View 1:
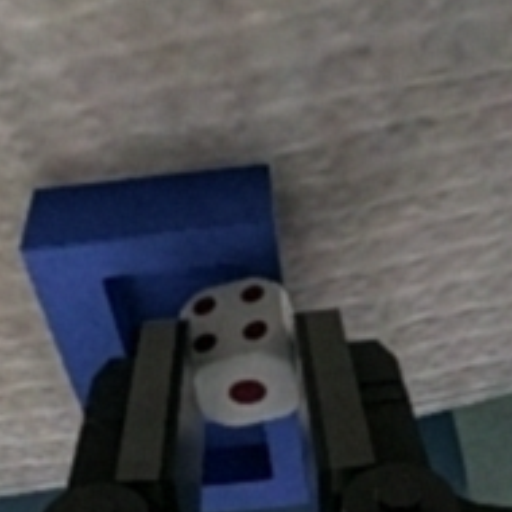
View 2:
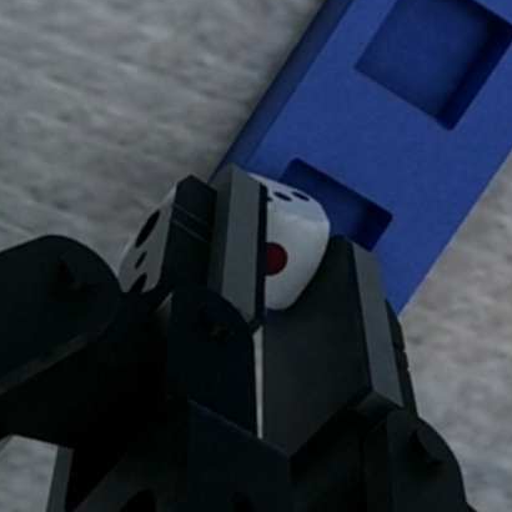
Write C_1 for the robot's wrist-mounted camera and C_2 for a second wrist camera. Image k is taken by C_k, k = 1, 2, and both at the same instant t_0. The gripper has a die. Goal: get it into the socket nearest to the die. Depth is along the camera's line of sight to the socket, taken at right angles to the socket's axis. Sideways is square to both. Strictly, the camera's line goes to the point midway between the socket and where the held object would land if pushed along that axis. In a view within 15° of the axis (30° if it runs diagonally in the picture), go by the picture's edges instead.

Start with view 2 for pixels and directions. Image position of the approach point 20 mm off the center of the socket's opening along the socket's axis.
x=334, y=283
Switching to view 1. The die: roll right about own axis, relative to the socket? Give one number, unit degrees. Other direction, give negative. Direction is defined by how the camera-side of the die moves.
-10
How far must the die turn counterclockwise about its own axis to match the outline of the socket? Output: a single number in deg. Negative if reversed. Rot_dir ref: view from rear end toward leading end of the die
-10
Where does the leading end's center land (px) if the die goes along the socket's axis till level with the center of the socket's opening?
x=242, y=303
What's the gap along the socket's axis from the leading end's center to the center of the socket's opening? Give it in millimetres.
3 mm
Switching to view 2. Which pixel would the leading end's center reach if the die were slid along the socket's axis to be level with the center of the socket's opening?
x=255, y=216
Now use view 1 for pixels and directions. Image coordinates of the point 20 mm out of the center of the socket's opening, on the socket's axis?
x=177, y=413
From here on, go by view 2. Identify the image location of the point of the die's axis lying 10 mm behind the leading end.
x=265, y=244
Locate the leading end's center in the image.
x=258, y=222
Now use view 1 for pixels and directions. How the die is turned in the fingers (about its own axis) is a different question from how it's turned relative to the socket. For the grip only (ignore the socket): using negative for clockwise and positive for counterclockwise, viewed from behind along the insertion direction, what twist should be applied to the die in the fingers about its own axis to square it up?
-13°
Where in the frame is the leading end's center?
x=242, y=315
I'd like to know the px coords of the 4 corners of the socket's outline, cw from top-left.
x=100, y=277, x=236, y=263, x=252, y=355, x=129, y=367
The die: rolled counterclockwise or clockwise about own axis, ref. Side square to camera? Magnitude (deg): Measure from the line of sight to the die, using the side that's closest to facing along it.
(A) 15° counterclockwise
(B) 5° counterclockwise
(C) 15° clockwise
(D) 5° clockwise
A
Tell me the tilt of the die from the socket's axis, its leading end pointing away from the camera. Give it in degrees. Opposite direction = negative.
1
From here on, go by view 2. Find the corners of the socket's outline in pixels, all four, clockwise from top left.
x=294, y=155, x=395, y=215, x=328, y=314, x=227, y=257
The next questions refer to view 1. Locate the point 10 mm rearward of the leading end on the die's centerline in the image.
x=245, y=362
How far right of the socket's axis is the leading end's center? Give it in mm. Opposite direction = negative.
10
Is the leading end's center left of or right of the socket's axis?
Right
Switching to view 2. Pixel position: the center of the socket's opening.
x=311, y=236
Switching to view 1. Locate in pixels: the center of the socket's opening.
x=179, y=318
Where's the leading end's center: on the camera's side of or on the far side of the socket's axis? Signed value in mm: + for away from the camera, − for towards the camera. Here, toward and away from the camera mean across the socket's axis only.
-3
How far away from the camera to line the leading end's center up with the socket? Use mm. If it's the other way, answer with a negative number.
3
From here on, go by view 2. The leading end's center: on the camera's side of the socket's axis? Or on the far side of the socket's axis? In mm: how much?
8 mm to the camera's side
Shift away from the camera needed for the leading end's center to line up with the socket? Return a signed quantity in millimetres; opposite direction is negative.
8
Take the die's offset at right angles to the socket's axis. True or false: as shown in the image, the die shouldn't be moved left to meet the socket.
True
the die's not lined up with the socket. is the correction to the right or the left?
to the right
